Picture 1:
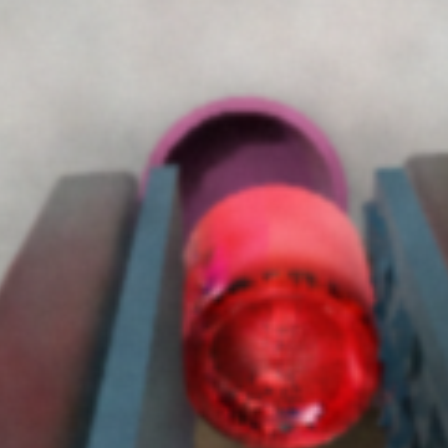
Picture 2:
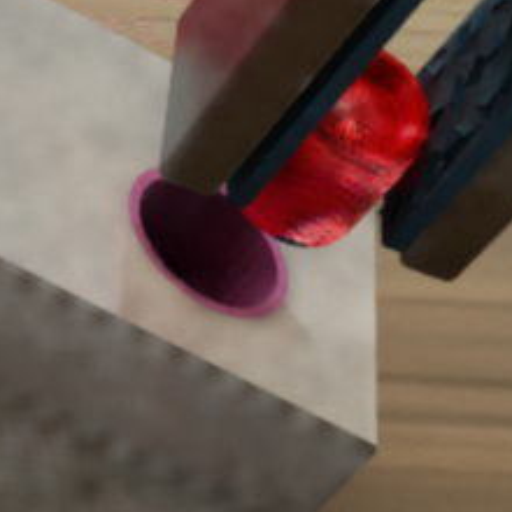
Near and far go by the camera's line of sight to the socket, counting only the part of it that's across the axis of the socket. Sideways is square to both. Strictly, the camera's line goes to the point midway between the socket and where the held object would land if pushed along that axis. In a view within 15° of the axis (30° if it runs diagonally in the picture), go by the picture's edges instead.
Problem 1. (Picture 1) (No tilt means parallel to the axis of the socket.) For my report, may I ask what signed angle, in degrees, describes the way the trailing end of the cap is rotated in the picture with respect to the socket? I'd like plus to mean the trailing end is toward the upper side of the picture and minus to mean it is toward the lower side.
-16°
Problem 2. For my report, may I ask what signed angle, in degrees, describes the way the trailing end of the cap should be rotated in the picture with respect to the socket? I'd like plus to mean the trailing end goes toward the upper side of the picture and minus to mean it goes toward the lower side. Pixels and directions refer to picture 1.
+16°
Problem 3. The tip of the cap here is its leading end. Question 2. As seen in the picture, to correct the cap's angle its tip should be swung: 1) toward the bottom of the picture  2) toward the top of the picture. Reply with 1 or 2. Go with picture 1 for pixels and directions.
1
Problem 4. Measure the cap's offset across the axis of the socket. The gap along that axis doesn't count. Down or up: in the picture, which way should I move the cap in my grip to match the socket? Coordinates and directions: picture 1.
up
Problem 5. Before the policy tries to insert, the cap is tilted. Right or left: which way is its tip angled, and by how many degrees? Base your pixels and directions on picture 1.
Right, 7 degrees
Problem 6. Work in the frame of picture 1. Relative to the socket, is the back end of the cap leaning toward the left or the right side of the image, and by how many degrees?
Toward the left side, 7 degrees
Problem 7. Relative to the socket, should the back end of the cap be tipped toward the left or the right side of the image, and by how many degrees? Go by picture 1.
Toward the right side, 7 degrees
